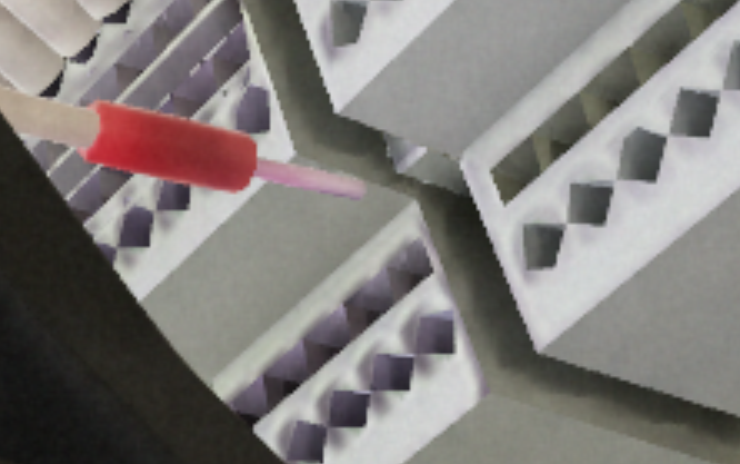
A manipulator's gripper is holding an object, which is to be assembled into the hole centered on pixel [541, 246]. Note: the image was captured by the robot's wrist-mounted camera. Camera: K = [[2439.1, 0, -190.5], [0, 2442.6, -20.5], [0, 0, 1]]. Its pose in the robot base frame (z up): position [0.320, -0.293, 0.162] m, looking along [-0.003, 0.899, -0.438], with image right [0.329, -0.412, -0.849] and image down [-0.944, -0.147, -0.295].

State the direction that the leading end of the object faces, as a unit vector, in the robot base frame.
[-0.02, -0.09, -1.00]
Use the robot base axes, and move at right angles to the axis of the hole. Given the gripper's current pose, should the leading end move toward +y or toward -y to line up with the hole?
+y
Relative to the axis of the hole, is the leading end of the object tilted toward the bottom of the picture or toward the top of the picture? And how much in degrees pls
1° down
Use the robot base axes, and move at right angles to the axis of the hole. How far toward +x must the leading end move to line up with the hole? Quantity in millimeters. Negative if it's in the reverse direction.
+0.4
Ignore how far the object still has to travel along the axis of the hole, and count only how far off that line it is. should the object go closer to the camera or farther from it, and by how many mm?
farther from the camera, 6.6 mm
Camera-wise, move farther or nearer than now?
Farther
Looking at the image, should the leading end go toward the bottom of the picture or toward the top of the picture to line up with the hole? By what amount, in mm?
0.5 mm up
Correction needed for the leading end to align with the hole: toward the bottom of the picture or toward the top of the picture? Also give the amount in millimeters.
0.5 mm up
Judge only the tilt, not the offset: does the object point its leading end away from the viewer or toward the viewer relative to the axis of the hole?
Toward
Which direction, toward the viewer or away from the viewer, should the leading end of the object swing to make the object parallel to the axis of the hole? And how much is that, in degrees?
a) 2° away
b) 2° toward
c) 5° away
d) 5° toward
c
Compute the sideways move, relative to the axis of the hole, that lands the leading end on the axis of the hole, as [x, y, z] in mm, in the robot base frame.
[0.4, 6.6, 0.0]
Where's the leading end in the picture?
[360, 192]
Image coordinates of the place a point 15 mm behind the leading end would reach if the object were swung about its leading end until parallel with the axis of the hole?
[179, 130]
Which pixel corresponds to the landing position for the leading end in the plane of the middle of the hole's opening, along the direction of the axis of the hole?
[605, 275]
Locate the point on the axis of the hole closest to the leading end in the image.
[301, 164]
